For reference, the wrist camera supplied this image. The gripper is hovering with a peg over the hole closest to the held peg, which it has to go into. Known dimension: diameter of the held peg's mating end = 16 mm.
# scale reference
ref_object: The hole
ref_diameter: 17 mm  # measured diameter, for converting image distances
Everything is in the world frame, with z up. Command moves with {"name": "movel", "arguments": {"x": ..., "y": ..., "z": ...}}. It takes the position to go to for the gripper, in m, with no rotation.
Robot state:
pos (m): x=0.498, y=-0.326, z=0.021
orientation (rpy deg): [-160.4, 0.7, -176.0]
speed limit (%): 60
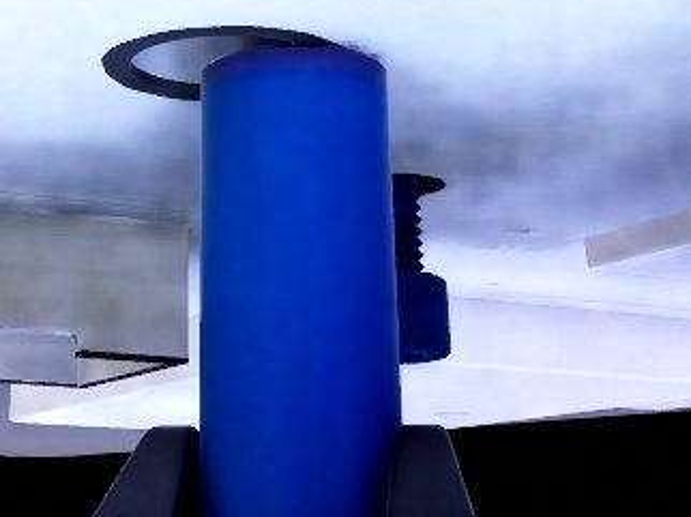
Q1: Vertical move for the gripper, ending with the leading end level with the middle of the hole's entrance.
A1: {"name": "movel", "arguments": {"x": 0.498, "y": -0.326, "z": 0.021}}

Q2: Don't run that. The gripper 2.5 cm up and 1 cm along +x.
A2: {"name": "movel", "arguments": {"x": 0.508, "y": -0.326, "z": 0.046}}

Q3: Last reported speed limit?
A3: 60%
